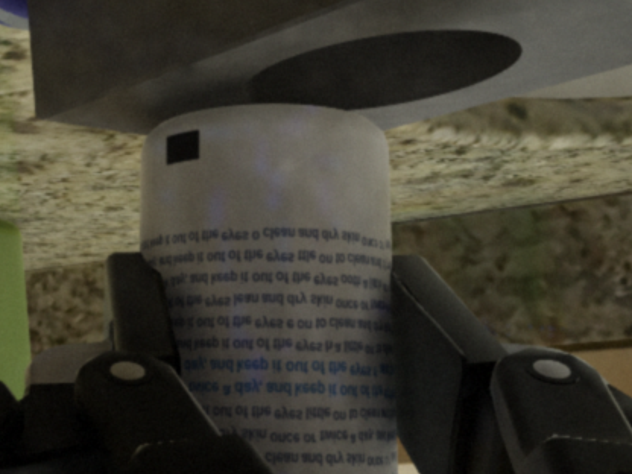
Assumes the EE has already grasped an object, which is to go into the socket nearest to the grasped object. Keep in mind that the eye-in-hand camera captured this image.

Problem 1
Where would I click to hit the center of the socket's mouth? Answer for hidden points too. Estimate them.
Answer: (378, 75)
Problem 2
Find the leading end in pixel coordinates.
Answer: (261, 129)
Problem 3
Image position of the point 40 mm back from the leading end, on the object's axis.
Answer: (264, 389)
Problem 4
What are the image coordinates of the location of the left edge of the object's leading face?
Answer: (149, 134)
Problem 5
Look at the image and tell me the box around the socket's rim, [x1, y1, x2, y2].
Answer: [244, 29, 521, 111]
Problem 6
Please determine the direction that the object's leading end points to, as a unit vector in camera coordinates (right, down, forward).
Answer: [0.02, -0.99, 0.16]
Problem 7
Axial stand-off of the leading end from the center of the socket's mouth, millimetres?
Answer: 3.3 mm
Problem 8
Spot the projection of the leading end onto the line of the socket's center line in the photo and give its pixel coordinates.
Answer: (381, 97)
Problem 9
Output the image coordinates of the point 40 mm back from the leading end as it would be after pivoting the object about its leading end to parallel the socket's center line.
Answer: (289, 389)
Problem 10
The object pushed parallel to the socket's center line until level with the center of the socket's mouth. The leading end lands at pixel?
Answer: (259, 109)
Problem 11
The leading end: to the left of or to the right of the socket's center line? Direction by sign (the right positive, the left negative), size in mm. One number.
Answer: -17.7
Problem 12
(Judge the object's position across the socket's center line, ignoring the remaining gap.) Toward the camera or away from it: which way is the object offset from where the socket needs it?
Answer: Away
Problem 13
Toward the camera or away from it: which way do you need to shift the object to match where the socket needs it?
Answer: Toward
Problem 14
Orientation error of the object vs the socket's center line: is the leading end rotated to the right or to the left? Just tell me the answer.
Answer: Right
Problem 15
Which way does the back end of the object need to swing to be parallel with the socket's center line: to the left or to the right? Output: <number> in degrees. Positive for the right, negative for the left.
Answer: 5
